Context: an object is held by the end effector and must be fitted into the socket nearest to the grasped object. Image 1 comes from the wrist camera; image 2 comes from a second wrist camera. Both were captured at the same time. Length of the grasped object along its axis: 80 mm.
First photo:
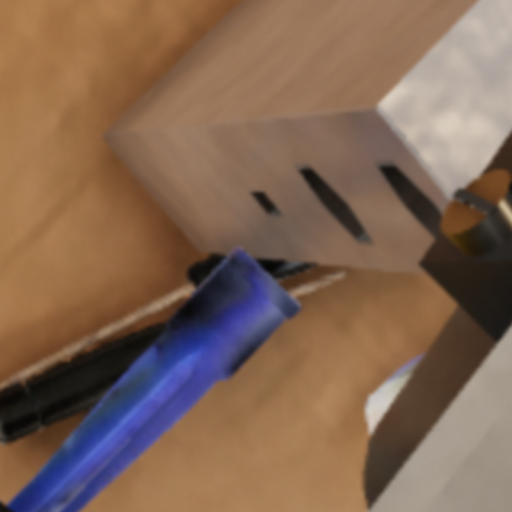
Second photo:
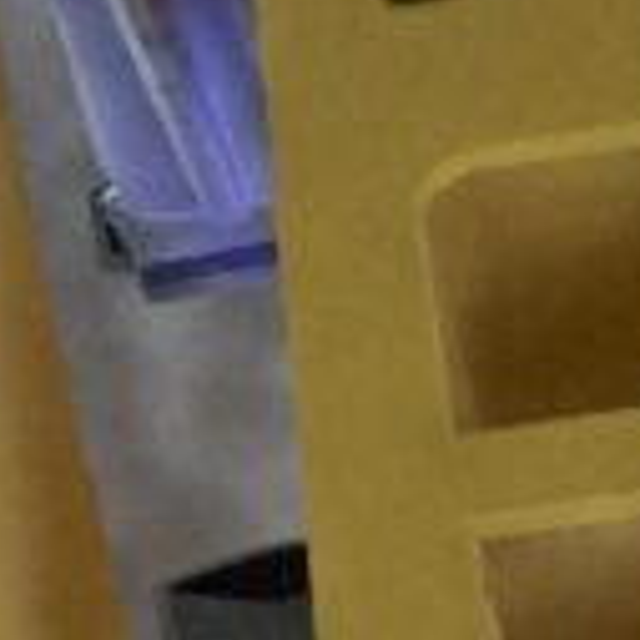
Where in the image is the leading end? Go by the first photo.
[270, 276]
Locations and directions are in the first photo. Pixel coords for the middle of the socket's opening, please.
[335, 204]
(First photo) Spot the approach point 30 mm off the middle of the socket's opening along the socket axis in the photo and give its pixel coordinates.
[182, 365]
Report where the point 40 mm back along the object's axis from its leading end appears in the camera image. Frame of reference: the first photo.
[54, 498]
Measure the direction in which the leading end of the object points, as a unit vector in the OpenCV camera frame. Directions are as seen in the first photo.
[0.70, -0.72, -0.02]
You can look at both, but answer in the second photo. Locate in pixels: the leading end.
[257, 256]
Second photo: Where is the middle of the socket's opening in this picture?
[231, 214]
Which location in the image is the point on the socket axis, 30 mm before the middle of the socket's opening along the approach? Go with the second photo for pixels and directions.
[256, 221]
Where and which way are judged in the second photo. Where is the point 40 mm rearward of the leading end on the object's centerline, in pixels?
[156, 14]
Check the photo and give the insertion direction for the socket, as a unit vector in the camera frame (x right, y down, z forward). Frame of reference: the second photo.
[0.09, 0.03, 1.00]
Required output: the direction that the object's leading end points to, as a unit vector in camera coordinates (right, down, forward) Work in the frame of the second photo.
[0.22, 0.29, 0.93]
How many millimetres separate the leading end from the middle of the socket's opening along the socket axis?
14 mm
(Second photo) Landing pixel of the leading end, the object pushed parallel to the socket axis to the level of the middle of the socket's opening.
[245, 250]
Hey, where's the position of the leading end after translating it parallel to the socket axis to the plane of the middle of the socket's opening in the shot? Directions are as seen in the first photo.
[341, 202]
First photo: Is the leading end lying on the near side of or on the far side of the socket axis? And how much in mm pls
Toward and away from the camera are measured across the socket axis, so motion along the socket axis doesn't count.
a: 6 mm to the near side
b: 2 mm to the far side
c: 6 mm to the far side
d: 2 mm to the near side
d
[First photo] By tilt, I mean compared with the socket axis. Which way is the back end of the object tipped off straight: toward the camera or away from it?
The back end is tipped away from the camera.
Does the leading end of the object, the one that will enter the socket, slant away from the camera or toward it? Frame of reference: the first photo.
toward
